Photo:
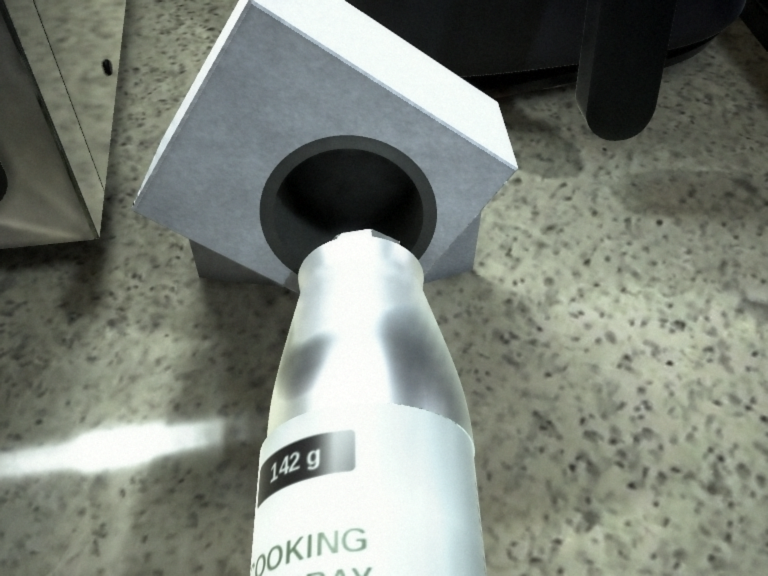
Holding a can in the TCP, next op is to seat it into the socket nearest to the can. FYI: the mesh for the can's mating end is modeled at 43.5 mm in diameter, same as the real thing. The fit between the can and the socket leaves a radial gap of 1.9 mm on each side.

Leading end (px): (362, 258)
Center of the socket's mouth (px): (348, 217)
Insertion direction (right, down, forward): [-0.02, -0.61, 0.79]
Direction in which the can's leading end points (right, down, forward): [-0.03, -0.77, 0.64]
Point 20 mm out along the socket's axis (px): (347, 254)
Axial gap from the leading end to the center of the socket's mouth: 11 mm
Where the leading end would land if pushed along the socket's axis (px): (362, 237)

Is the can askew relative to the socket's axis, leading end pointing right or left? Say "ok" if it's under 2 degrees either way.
ok

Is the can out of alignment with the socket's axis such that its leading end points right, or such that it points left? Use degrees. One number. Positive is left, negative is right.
1

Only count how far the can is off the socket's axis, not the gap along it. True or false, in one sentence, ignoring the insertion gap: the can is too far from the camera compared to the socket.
True, it is too far from the camera.

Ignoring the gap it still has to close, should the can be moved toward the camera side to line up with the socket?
Yes

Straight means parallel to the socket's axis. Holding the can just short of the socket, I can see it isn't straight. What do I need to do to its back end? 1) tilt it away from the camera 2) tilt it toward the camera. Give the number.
2

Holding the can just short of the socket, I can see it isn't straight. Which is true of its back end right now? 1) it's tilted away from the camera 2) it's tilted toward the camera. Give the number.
1
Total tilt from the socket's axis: 13 degrees
